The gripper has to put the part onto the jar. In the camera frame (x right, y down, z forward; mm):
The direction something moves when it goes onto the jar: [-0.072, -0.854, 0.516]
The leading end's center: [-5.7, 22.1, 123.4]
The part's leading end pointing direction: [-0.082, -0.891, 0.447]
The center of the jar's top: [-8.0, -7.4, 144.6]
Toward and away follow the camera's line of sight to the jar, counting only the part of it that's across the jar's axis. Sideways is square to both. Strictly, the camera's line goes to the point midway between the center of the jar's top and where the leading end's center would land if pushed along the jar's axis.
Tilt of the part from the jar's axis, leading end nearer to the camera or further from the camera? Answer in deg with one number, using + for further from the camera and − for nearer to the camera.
-4
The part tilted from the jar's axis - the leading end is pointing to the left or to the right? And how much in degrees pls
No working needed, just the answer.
left, 1°
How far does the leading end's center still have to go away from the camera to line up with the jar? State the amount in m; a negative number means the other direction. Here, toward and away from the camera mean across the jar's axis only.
0.0029
